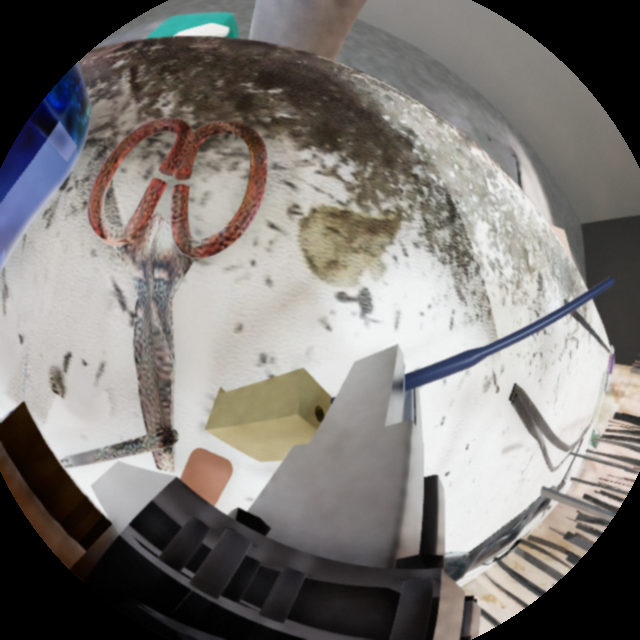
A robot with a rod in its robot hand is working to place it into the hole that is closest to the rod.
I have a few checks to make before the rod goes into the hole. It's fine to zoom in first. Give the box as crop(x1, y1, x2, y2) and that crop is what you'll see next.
crop(280, 360, 380, 460)
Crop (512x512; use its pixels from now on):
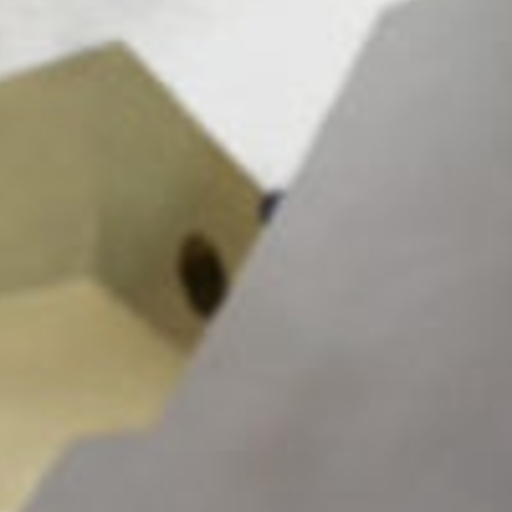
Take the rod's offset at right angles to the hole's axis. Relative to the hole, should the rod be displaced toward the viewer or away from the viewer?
Toward the viewer
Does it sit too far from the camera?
Yes.
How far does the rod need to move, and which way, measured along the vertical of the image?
2 mm toward the bottom
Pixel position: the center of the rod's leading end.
(280, 225)
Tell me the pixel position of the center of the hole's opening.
(204, 277)
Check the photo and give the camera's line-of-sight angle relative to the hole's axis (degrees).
62.0
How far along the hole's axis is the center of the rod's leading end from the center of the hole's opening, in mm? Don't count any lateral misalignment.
5 mm
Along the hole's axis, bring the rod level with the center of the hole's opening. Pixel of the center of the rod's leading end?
(211, 243)
